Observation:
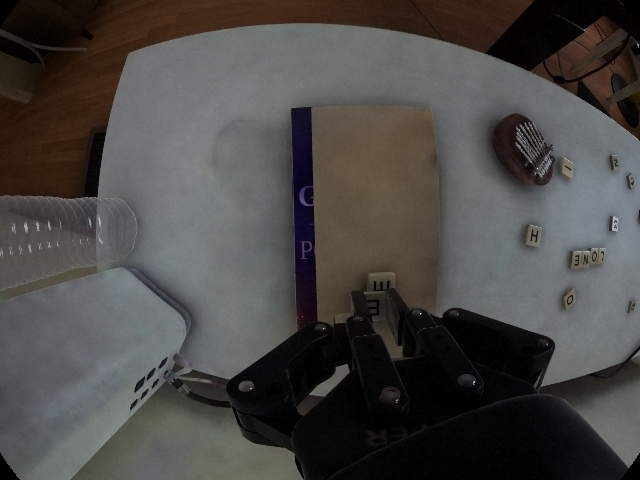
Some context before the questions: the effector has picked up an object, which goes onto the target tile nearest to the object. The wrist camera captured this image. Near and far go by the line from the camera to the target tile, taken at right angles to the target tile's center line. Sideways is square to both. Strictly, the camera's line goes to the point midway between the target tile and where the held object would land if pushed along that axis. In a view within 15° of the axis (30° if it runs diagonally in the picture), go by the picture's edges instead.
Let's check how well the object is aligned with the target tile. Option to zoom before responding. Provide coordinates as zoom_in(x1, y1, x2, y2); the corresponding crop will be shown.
zoom_in(320, 250, 420, 350)
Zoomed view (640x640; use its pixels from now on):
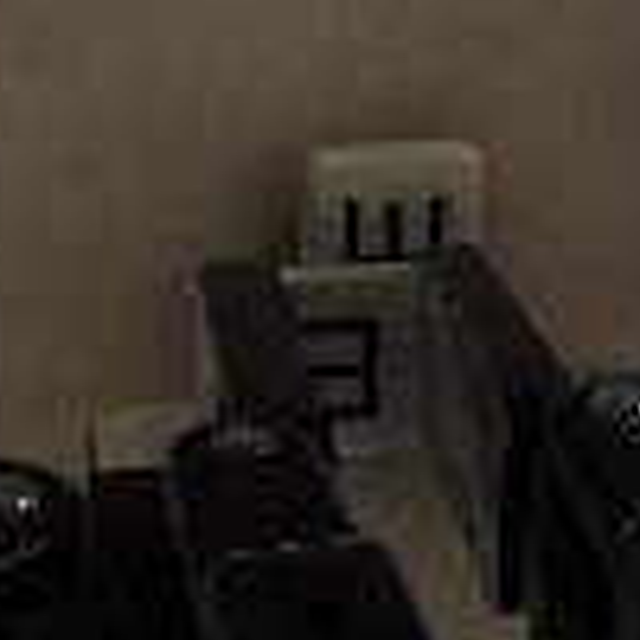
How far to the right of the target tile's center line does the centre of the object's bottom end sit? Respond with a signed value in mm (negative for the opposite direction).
-11.0
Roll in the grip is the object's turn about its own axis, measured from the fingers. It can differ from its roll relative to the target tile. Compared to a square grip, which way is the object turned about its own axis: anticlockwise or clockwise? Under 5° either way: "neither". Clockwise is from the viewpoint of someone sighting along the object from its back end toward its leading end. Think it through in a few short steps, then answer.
Across its leading end, its midline runs from x=240, y=358 to x=422, y=347
Square in the fingers, that would run from x=240, y=360 to x=422, y=344
So it's rolled about 2° clockwise
Answer: neither
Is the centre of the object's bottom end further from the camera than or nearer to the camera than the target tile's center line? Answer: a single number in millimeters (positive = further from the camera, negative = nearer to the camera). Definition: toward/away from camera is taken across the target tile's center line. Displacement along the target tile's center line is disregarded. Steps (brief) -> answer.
Leading end at x=332, y=353, target tile at x=393, y=237
Gap along the axis ≈ 9.4 mm
Pushed straight on, it lands at x=322, y=324
Its miss has a component of 49.0 px further from the camera
Scale that way ≈ 8.62 px/mm
Offset = 49.0 / 8.62 = 5.7 mm
Answer: 5.7
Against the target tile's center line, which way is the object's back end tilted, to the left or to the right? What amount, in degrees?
Can't tell exactly from this view: somewhere between 14° left and 14° right. A closer look or another angle would help.
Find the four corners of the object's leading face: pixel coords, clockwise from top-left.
x=240, y=269, x=423, y=259, x=419, y=432, x=240, y=444
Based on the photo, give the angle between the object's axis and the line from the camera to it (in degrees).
21
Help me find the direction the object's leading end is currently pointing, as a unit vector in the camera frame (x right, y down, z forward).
[0.01, -0.08, 1.00]
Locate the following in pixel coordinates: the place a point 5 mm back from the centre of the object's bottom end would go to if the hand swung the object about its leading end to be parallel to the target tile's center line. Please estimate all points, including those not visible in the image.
x=337, y=369
